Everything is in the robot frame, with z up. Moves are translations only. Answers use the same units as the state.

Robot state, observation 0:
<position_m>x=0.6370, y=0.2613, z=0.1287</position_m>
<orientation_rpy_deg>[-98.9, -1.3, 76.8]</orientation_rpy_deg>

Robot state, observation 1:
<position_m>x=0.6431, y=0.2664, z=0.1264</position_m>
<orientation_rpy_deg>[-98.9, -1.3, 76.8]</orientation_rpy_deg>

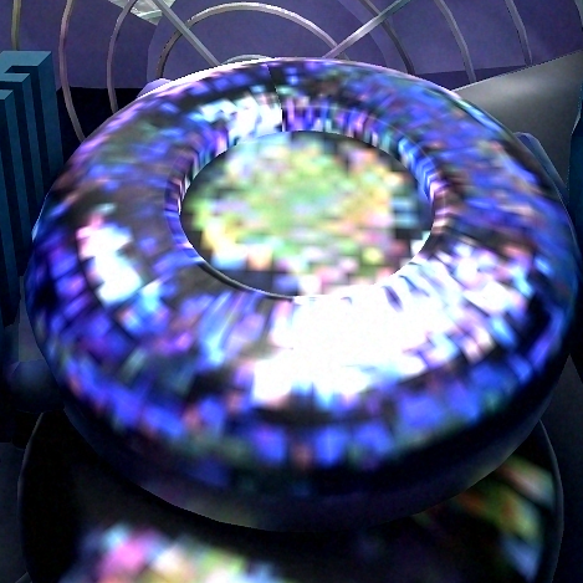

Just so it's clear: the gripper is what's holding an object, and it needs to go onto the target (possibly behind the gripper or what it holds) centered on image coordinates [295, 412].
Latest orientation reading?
[-98.9, -1.3, 76.8]

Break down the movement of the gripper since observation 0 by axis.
x=0.0061, y=0.0051, z=-0.0023

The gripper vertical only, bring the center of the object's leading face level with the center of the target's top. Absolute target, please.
x=0.6431, y=0.2664, z=0.1215
